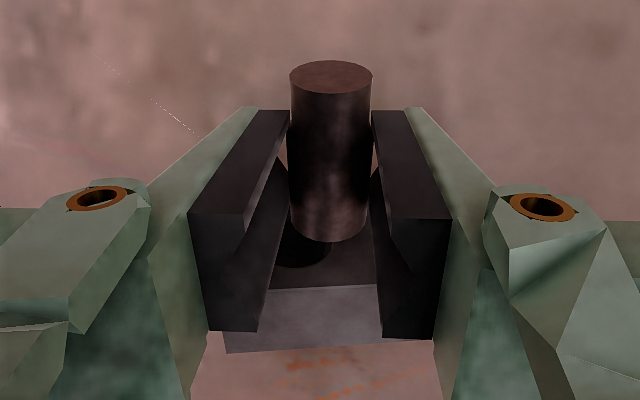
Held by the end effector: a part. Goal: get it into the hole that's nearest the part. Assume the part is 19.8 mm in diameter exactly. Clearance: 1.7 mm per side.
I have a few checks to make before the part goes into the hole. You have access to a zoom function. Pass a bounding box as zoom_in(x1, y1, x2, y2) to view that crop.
zoom_in(180, 40, 490, 350)
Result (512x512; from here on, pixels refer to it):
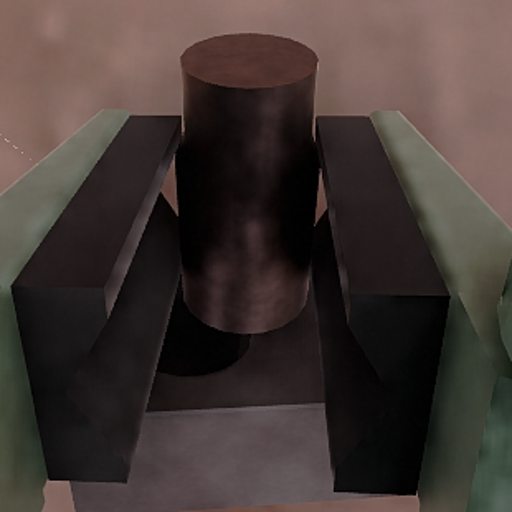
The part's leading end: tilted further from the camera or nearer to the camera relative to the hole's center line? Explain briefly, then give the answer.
If it were straight, the part would be seen about 45° from end-on
It's seen about 48° from end-on
Its tail end leans 48 - 45 = 3° further from the camera, so its leading end points nearer to the camera
So: Nearer
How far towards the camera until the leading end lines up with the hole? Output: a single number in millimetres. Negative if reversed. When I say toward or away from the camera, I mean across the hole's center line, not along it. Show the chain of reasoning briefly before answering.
Leading end at (245, 289), hole at (187, 321)
Gap along the axis ≈ 9.0 mm
Pushed straight in, it lands at (240, 326)
Its miss has a component of 1.8 px nearer to the camera
Scale that way ≈ 4.42 px/mm
Offset = 1.8 / 4.42 = 0.4 mm
So: -0.4
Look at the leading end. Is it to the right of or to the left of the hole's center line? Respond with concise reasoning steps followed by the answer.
Leading end at (245, 289), hole at (187, 321)
Gap along the axis ≈ 9.0 mm
Pushed straight in, it lands at (240, 326)
Its miss has a component of 53.2 px to the right
Scale that way ≈ 5.91 px/mm
Offset = 53.2 / 5.91 = 9.0 mm
So: Right
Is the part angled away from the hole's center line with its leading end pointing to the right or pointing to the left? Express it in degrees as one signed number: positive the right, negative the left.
4
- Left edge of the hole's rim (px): (118, 316)
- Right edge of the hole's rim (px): (256, 326)
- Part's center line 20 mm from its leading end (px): (247, 182)
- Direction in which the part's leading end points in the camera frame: [0.00, 0.77, 0.64]
